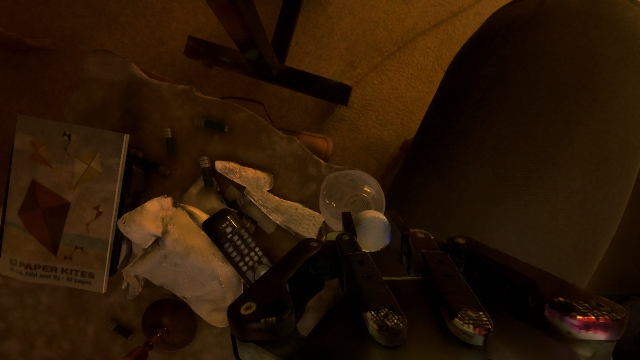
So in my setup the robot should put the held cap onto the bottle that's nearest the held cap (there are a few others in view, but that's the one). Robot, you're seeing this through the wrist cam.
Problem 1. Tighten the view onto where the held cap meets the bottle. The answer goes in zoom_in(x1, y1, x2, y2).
zoom_in(310, 170, 420, 280)
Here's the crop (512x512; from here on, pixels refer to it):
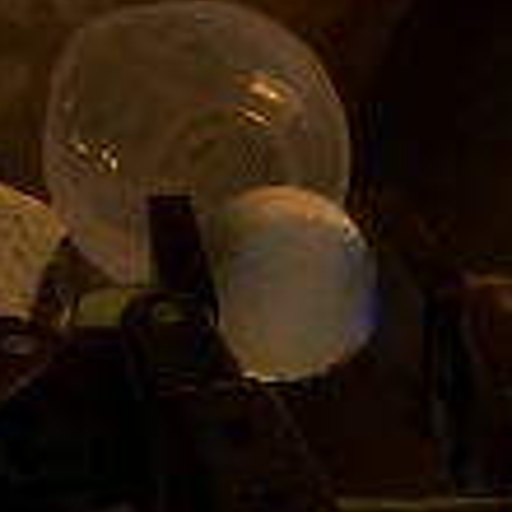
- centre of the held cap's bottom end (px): (275, 270)
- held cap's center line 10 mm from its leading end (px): (288, 300)
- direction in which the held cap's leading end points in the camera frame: [0.02, -0.26, 0.97]
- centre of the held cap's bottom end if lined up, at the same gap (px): (244, 202)
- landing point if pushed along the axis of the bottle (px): (263, 255)

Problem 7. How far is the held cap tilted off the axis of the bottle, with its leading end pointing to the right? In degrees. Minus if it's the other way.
1

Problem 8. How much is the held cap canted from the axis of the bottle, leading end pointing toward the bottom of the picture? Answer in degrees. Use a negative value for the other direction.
-13

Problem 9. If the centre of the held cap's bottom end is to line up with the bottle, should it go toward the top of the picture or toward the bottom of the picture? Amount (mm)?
up, 11.0 mm
